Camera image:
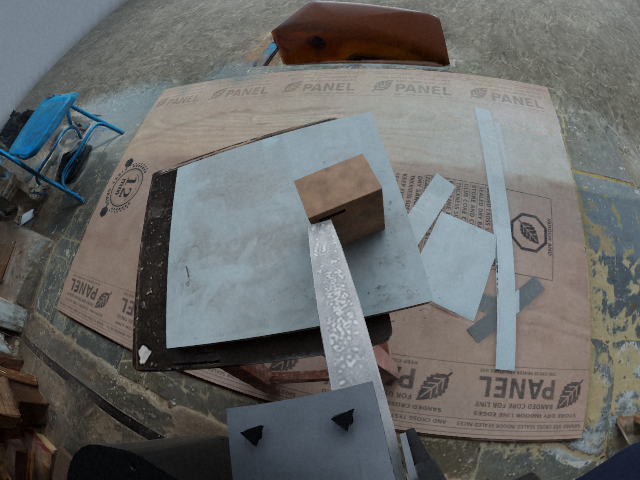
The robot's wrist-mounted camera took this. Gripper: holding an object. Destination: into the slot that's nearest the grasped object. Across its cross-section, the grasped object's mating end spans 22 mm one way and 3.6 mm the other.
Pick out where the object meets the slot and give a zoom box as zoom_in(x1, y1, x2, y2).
zoom_in(270, 190, 380, 300)
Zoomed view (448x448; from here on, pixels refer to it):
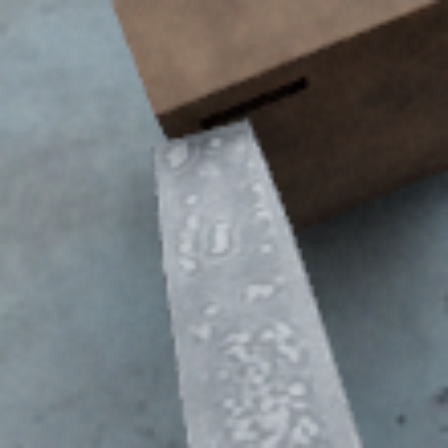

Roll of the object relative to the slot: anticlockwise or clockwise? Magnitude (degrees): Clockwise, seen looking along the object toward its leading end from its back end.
Clockwise, 4 deg
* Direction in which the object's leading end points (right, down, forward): [-0.16, -0.69, 0.70]

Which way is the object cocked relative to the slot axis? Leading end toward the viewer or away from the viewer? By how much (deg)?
Away, 17 deg

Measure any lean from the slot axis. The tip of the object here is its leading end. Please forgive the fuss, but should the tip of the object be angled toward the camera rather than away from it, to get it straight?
Yes
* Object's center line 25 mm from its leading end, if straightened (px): (245,247)
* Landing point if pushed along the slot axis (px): (196,123)
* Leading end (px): (202,138)
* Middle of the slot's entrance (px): (253,104)
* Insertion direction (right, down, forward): [-0.32, -0.82, 0.47]
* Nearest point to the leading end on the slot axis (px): (259,118)
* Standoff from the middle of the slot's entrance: 3 mm
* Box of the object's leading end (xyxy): [150, 118, 253, 157]

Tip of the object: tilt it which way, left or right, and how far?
5° to the left
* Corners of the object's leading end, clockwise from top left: (150,146), (250,118), (253,130), (154,157)
